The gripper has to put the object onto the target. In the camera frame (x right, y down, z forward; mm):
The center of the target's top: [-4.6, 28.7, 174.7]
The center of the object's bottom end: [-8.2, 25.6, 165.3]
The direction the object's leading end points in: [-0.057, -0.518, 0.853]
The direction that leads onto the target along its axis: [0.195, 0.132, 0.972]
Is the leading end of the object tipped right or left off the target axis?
Left
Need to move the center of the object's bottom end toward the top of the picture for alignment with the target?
No
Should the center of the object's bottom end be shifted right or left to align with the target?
Right
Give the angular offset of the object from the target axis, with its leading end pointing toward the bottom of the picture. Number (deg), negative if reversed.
-39
